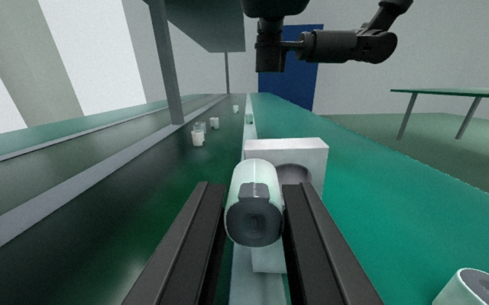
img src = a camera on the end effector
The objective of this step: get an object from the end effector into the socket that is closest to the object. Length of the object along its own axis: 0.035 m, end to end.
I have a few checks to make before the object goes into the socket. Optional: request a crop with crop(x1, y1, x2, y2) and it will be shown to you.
crop(190, 110, 380, 300)
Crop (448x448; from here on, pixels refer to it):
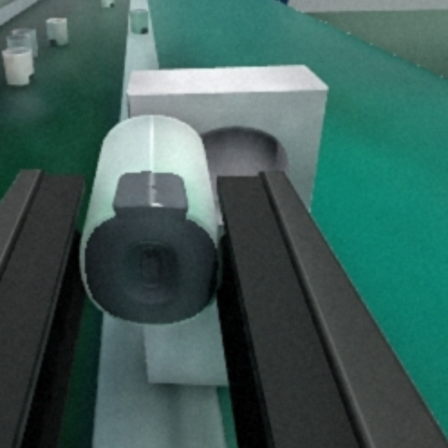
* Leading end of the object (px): (152, 166)
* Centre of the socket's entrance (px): (232, 178)
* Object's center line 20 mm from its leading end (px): (151, 216)
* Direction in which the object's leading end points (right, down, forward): [0.07, -0.39, 0.92]
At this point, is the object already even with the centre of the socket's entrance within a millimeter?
Yes
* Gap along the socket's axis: 0.3 mm
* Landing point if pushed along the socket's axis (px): (152, 165)
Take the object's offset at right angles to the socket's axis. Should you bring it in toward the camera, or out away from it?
Out away from it
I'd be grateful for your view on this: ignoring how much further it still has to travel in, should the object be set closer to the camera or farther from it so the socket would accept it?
farther
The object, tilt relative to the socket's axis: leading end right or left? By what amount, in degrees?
Left, 1°
